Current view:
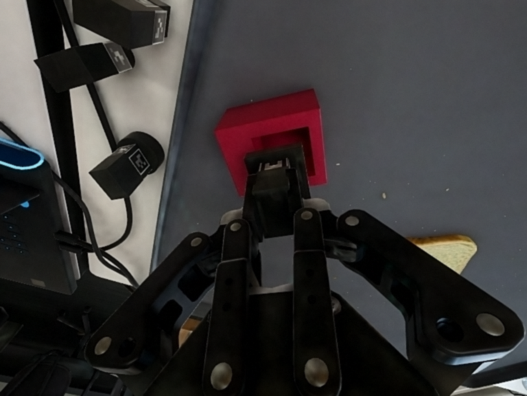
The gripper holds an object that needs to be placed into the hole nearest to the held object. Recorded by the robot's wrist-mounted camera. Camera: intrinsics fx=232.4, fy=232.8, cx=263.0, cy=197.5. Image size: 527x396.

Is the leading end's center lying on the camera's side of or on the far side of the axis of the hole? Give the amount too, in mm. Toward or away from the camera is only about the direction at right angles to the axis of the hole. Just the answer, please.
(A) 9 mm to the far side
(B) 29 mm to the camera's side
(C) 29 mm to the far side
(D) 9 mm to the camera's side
A
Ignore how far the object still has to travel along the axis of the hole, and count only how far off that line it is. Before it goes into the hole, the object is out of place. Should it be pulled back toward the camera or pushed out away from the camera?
Pulled back
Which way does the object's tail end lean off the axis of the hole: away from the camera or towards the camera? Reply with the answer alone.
Towards
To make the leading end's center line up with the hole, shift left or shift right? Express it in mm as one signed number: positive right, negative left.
+4
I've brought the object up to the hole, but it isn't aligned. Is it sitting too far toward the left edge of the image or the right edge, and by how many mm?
The left edge, 4 mm
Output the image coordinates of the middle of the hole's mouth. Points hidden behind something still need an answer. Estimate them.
[284, 157]
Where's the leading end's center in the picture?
[279, 172]
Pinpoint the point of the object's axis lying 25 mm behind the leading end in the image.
[278, 186]
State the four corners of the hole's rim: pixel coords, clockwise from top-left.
[251, 138], [309, 126], [315, 175], [264, 183]
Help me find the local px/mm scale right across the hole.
1.3
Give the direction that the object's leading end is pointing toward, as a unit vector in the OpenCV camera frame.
[0.08, -0.49, 0.87]
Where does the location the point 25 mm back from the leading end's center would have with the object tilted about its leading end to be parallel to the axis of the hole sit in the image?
[278, 191]
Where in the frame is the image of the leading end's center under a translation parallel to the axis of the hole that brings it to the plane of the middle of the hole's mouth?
[279, 167]
